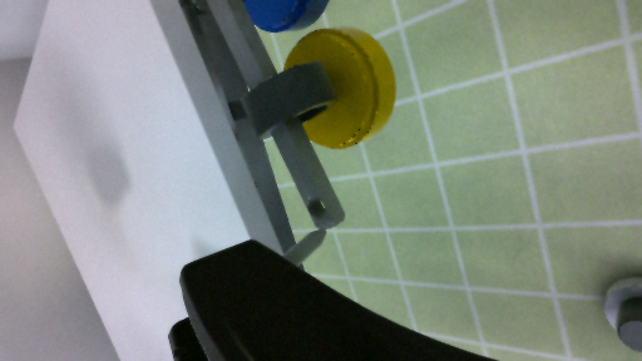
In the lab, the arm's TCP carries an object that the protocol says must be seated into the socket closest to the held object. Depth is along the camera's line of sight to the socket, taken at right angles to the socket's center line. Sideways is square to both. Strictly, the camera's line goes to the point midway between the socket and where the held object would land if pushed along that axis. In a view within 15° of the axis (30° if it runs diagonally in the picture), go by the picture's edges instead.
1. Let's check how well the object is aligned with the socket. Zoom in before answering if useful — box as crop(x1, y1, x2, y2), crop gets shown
crop(260, 160, 390, 290)
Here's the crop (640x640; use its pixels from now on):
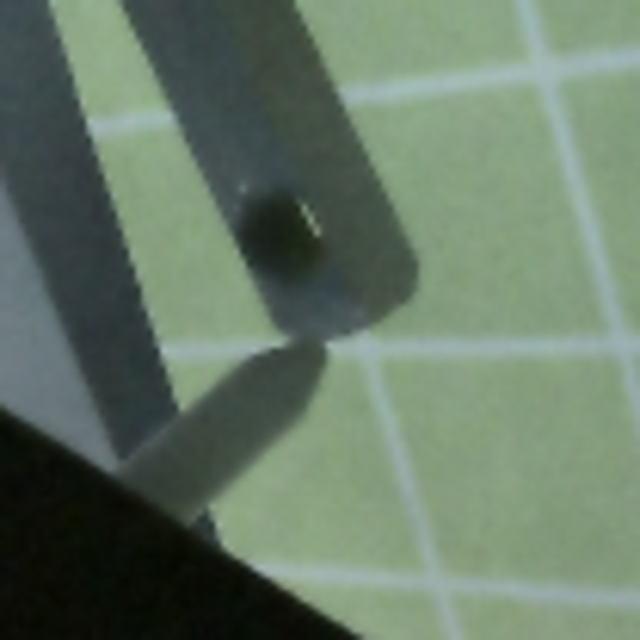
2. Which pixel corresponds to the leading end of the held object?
(317, 350)
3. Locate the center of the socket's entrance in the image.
(278, 238)
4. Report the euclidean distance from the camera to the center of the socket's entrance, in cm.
13.7 cm
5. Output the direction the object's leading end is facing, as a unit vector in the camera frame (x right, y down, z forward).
[0.54, -0.38, 0.75]
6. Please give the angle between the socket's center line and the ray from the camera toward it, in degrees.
47.5
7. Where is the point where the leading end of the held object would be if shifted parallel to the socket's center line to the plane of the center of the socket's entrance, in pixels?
(343, 333)
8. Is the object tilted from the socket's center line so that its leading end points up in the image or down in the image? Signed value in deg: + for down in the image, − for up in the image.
-5.8
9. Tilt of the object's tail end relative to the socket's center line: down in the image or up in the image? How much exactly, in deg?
5.8 degrees down
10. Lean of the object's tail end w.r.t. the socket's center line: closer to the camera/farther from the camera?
Closer
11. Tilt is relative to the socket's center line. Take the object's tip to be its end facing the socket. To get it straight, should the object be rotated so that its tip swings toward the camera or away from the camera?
Toward the camera
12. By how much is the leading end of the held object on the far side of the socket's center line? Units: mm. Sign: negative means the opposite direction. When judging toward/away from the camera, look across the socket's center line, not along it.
-0.7
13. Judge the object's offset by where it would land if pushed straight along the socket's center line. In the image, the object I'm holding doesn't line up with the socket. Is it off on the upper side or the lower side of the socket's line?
lower
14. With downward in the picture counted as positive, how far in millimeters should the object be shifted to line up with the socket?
-7.7 mm
